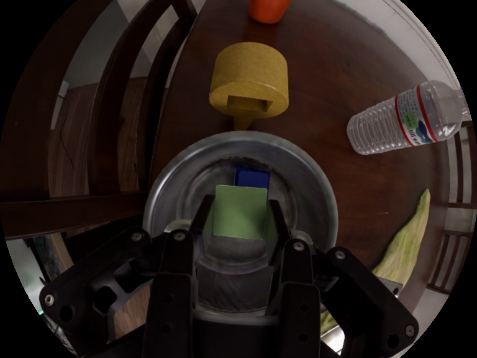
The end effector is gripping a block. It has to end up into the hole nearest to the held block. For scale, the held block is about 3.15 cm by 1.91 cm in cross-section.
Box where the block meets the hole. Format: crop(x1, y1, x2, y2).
crop(160, 0, 420, 260)
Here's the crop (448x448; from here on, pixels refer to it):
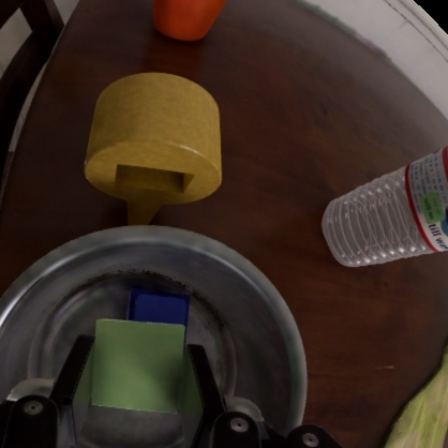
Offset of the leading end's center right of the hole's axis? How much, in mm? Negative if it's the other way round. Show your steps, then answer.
Leading end at [142, 322], hole at [152, 179]
Gap along the axis ≈ 61.3 mm
Pushed straight in, it lands at [154, 174]
Its miss has a component of 1.6 px right
Scale that way ≈ 2.36 px/mm
Offset = 1.6 / 2.36 = 0.7 mm
Answer: 0.7
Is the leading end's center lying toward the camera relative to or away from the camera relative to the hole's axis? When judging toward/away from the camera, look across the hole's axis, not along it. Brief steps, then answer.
Leading end at [142, 322], hole at [152, 179]
Gap along the axis ≈ 61.3 mm
Pushed straight in, it lands at [154, 174]
Its miss has a component of 5.2 px toward the camera
Scale that way ≈ 1.06 px/mm
Offset = 5.2 / 1.06 = 4.9 mm
Answer: Toward
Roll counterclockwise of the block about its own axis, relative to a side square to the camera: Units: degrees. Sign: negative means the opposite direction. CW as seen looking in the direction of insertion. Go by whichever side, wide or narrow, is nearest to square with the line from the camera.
5
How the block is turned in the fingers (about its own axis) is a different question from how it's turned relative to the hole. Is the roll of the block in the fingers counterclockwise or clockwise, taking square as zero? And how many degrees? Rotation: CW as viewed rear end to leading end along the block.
Counterclockwise, 6°
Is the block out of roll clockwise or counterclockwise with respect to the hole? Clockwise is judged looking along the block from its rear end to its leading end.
Counterclockwise
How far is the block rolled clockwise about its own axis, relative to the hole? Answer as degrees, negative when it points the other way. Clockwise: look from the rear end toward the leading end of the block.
-11
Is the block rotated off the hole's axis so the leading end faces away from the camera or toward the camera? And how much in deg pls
0°
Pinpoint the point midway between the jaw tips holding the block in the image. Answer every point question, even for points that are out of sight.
[139, 358]
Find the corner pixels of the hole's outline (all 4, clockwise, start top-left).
[115, 164], [195, 174], [183, 193], [114, 185]
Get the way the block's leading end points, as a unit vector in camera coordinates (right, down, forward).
[0.07, -1.00, 0.03]
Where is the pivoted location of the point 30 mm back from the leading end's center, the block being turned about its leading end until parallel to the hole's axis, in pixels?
[135, 398]
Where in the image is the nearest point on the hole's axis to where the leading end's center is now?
[140, 321]
